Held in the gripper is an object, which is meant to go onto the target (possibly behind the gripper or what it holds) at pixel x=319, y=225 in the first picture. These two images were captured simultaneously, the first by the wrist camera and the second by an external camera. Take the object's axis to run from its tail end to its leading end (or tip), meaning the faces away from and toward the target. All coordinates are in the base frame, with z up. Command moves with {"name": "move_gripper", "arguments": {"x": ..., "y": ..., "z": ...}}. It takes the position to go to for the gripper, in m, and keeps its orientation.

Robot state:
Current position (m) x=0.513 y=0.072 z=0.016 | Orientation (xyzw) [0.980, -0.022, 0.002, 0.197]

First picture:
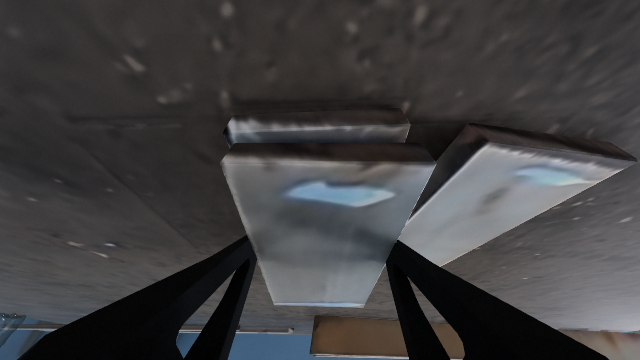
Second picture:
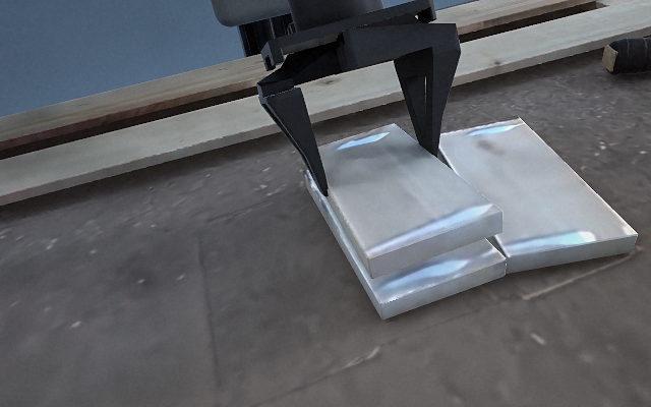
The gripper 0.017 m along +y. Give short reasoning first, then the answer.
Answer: Now at x=0.513 y=0.072 z=0.016
Move by x=0.000 y=0.017 z=0.000
x: 0.513 + 0.000 = 0.513
y: 0.072 + 0.017 = 0.089
z: 0.016 + 0.000 = 0.016
Answer: {"name": "move_gripper", "arguments": {"x": 0.513, "y": 0.089, "z": 0.016}}
